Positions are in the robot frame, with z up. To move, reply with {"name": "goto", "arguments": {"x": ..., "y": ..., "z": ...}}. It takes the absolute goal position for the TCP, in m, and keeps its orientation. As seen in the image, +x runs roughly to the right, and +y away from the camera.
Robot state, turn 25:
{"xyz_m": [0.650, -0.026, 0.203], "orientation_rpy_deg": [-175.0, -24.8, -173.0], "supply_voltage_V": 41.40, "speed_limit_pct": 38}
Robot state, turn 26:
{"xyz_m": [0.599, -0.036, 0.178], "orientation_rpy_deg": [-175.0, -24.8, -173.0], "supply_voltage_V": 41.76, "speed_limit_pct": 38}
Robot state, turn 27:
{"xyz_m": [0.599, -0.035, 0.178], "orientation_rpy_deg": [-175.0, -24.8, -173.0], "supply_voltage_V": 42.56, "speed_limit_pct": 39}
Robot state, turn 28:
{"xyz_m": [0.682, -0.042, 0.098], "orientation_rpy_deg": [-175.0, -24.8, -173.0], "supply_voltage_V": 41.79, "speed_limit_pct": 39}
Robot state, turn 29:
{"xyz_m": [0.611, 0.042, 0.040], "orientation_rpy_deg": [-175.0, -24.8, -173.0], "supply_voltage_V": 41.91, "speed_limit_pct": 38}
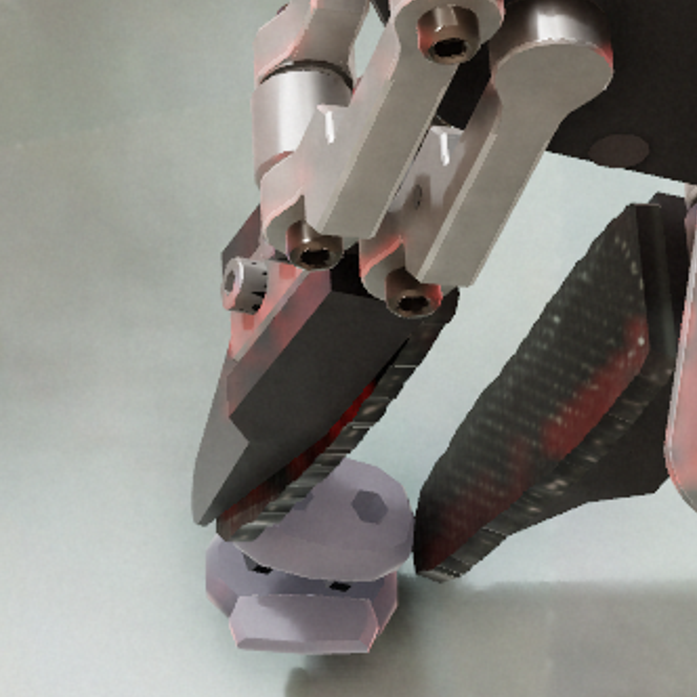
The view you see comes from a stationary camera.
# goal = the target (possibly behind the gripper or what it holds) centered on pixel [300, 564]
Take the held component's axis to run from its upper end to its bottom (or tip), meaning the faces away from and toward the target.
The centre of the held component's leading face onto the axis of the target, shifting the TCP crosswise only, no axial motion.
{"name": "goto", "arguments": {"x": 0.610, "y": 0.042, "z": 0.040}}
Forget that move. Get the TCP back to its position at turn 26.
{"name": "goto", "arguments": {"x": 0.599, "y": -0.036, "z": 0.178}}
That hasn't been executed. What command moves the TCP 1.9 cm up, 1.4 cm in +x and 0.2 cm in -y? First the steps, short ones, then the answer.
Now at [0.611, 0.042, 0.040]
Move by [0.014, -0.002, 0.019]
x: 0.611 + 0.014 = 0.625
y: 0.042 - 0.002 = 0.040
z: 0.040 + 0.019 = 0.059
So: {"name": "goto", "arguments": {"x": 0.625, "y": 0.040, "z": 0.059}}
